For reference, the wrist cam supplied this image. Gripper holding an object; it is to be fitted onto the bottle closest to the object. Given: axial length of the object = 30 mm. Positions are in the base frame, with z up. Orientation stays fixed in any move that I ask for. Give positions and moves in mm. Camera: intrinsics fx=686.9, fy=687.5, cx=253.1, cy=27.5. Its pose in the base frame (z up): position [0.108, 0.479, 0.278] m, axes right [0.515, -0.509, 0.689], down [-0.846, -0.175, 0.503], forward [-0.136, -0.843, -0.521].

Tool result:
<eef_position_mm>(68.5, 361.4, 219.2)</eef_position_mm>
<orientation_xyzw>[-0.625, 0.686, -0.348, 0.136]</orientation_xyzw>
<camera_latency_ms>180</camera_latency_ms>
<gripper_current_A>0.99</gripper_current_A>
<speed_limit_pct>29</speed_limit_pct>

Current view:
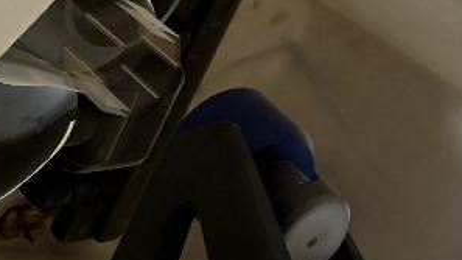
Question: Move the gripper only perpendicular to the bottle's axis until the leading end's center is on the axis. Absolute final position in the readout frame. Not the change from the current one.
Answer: (72.7, 373.6, 219.2)
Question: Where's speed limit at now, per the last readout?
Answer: 29%
